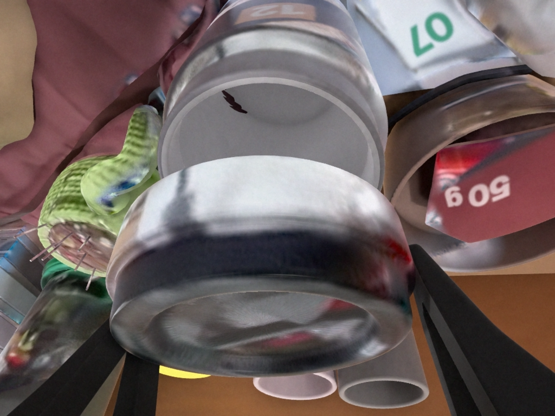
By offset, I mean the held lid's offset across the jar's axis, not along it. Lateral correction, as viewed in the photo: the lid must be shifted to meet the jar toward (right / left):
Left

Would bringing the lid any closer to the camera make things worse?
No

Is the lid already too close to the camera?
No

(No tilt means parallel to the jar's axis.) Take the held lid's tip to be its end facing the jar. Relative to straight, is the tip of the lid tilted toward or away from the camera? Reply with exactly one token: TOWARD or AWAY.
TOWARD

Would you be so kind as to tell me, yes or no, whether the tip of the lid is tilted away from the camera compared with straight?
No

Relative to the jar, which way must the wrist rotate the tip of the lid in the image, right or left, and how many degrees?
Right, 5 degrees
